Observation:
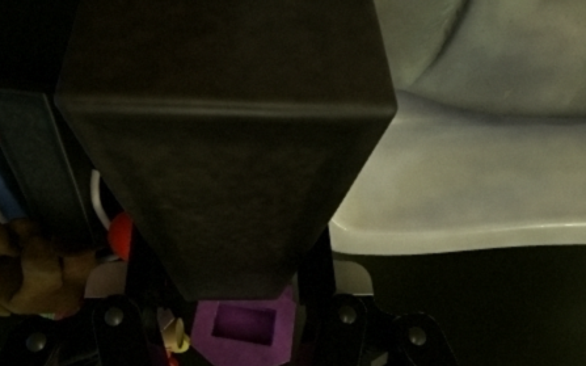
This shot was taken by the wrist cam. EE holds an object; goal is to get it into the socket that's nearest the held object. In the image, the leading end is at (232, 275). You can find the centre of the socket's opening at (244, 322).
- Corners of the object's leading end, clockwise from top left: (187, 251), (276, 250), (279, 300), (185, 301)
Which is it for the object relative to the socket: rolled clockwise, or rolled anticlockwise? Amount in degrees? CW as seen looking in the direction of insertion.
Anticlockwise, 10°
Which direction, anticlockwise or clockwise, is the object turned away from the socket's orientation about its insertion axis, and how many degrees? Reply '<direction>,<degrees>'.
anticlockwise,10
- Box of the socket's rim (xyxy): [210, 299, 276, 346]
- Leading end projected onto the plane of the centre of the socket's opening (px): (231, 312)
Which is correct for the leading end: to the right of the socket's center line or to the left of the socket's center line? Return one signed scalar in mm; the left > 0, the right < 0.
10.7
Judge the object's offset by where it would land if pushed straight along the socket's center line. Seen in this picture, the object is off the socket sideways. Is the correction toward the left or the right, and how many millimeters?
Toward the right, 10.7 mm
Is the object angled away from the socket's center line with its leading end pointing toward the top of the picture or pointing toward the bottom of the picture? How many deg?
Up, 1°
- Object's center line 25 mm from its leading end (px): (232, 259)
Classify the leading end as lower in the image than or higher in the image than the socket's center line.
Higher
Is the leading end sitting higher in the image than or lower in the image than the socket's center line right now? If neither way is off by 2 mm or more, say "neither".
Higher
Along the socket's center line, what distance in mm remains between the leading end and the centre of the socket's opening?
Unclear when looking along the axis: roughly 97 to 125 mm. A side view would help.
